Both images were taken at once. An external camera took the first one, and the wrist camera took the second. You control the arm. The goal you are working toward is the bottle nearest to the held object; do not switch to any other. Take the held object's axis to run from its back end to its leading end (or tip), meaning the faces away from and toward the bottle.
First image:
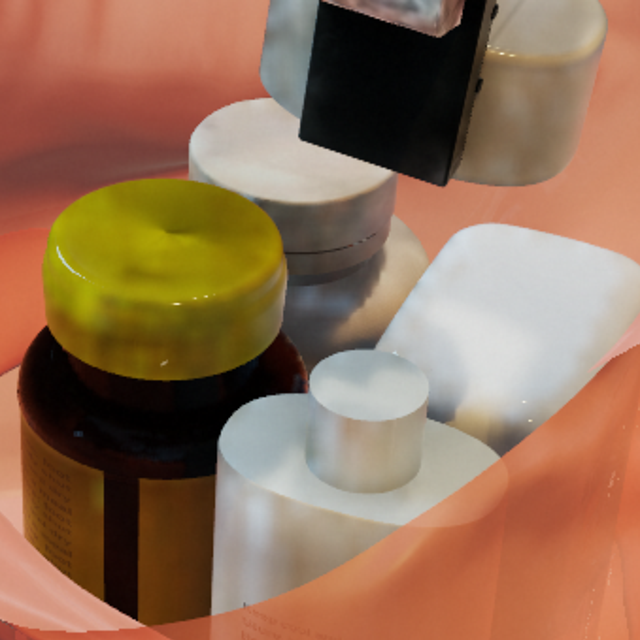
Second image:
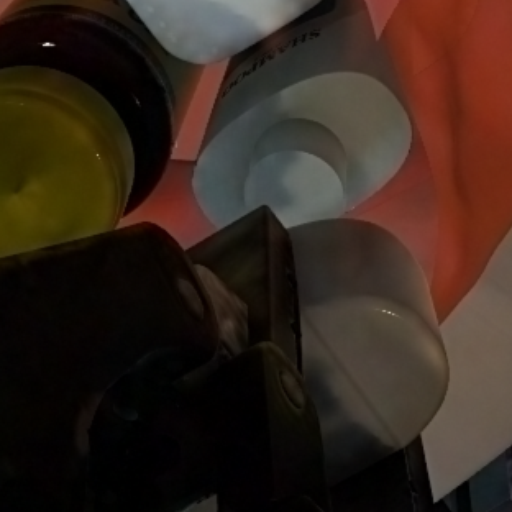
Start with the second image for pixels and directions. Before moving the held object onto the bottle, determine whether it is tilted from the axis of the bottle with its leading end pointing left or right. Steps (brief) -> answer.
Leading end at [276, 330]
10 mm back along its center line: [278, 371]
If it were straight, that would be at [269, 371]
The difference has a component of 9.1 px right
At about 7.38 px/mm, that's 9.1 / 7.38 = 1.2 mm
Its back end leans asin(1.2 / 10) = 7° that way, so its leading end points left
Answer: left
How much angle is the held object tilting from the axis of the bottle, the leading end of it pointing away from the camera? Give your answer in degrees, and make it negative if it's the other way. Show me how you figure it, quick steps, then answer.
Leading end at [276, 330]
10 mm back along its center line: [278, 371]
If it were straight, that would be at [269, 371]
The difference has a component of 2.0 px toward the camera
At about 6.12 px/mm, that's 2.0 / 6.12 = 0.3 mm
Its back end leans asin(0.3 / 10) = 2° that way, so its leading end points away from the camera
Answer: 2
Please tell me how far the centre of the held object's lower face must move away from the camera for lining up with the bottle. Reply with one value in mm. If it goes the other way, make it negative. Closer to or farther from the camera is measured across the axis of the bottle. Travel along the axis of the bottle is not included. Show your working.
The second image: leading end at [276, 330], bottle at [293, 195]
The first image: leading end at [418, 105], bottle at [369, 384]
Let g be the gap along the axis, d the offset away from the second image's camera, and s the offset to the right in the second image
s ≈ 1.0 mm
In the second image it looks 19.4 mm out along the axis: 0.47 g + 0.88 d = 19.4
In the first image it looks 39.0 mm out along the axis: 0.81 g - 0.29 d - 0.52 s = 39.0
Solving: g = 47.6 mm, d = -3.4 mm
Answer: 3.4
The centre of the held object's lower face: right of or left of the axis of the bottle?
right
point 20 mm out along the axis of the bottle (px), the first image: [378, 273]
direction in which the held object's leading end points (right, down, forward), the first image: [-0.13, 0.72, 0.69]
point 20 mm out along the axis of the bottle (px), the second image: [283, 251]
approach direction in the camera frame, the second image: [0.17, -0.34, 0.92]
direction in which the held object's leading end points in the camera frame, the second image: [0.05, -0.33, 0.94]
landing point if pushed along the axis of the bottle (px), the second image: [302, 179]
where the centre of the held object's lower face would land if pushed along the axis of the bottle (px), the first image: [392, 383]
